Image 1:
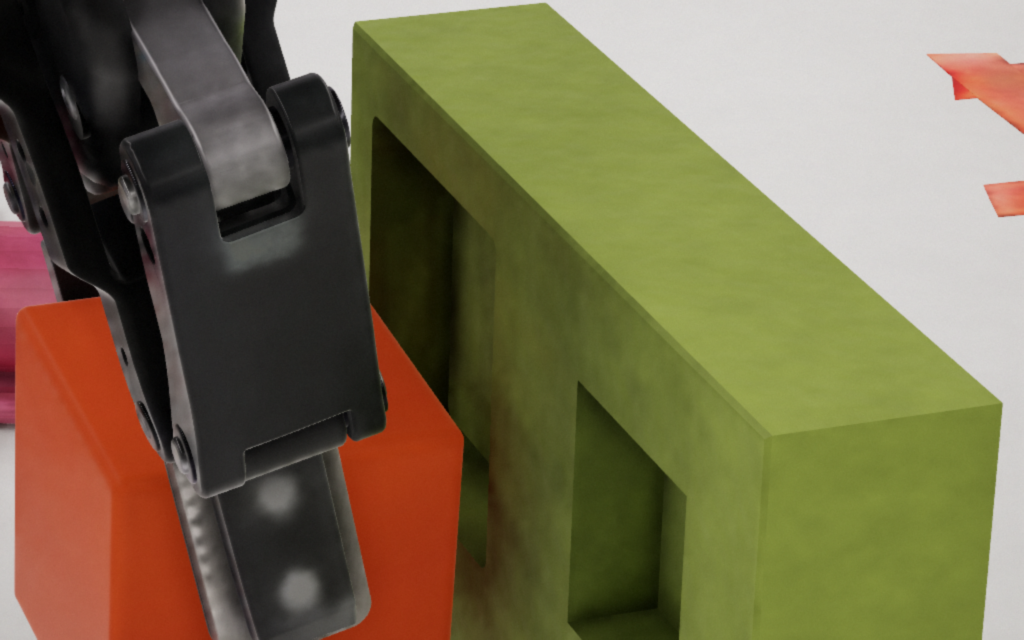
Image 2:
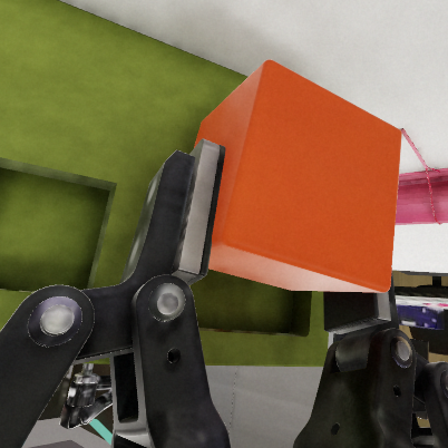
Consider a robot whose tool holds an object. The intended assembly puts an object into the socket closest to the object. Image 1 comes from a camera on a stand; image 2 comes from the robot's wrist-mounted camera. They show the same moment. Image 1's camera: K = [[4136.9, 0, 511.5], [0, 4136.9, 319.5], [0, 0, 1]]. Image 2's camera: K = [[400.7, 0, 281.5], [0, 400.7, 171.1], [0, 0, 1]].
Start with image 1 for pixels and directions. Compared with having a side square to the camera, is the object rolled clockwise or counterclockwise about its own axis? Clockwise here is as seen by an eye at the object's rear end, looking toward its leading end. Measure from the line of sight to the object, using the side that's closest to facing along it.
Clockwise
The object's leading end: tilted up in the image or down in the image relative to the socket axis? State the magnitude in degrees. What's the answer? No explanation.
1 degree up
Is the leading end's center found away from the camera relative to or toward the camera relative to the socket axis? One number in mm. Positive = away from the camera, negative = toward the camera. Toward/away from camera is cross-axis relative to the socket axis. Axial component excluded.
-3
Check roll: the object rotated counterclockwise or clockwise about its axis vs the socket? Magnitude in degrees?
6 degrees clockwise
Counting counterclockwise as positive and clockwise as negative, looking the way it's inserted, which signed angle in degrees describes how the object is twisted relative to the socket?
-6°
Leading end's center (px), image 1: (396, 493)
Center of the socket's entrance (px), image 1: (428, 338)
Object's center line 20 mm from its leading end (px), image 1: (263, 514)
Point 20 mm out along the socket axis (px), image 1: (296, 355)
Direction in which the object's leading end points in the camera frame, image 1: [0.93, -0.13, 0.35]
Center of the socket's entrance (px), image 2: (259, 261)
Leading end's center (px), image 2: (246, 206)
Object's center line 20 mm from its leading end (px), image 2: (274, 196)
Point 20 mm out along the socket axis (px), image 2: (287, 259)
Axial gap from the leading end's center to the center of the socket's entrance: 9 mm
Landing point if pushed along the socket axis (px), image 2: (236, 209)
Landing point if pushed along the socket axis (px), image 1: (454, 485)
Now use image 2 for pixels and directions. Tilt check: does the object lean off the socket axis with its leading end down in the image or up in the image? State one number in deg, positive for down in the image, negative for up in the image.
1
